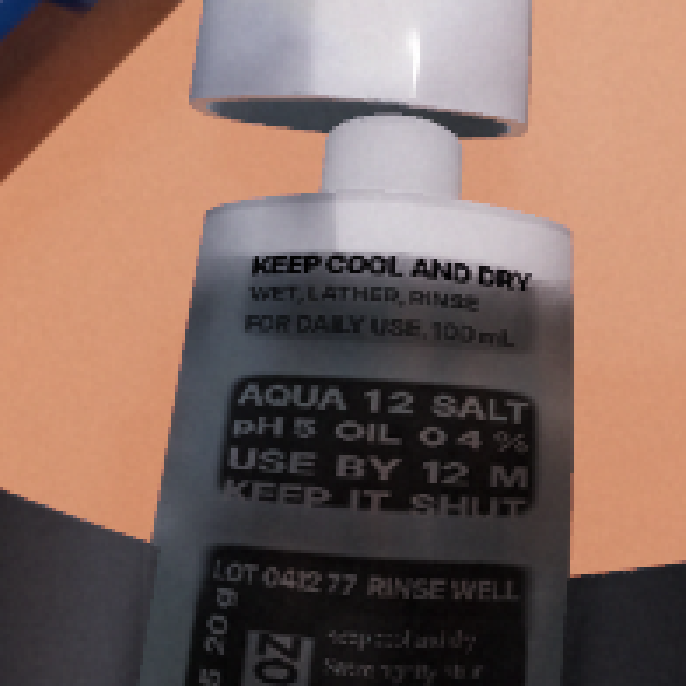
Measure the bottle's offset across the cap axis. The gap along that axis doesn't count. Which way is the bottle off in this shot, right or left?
It's off to the right.
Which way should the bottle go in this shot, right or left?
It should go left.
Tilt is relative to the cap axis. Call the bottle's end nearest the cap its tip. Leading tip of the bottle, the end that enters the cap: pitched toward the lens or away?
Away
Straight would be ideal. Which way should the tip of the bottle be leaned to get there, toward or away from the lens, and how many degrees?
Toward the lens, 17°
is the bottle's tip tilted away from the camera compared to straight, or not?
yes
